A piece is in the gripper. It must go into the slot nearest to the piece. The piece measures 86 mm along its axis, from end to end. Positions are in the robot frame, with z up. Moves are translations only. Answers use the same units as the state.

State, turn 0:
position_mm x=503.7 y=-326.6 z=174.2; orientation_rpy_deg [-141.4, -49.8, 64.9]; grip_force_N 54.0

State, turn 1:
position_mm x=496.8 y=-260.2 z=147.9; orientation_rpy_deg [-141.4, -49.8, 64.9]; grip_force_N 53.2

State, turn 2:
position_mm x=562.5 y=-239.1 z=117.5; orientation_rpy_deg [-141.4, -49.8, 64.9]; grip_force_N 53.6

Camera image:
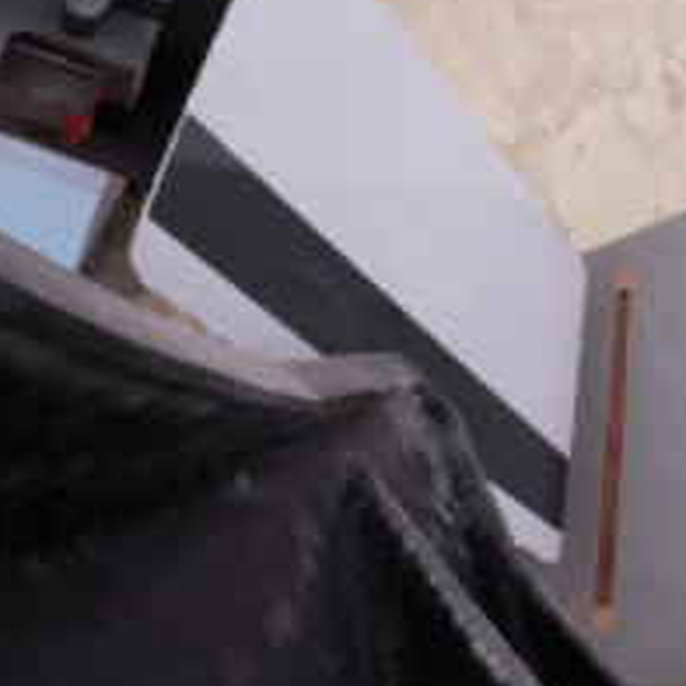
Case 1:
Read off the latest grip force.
53.6 N

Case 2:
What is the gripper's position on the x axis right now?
562.5 mm

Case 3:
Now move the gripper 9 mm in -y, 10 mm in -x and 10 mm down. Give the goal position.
x=552.5 y=-248.1 z=107.5
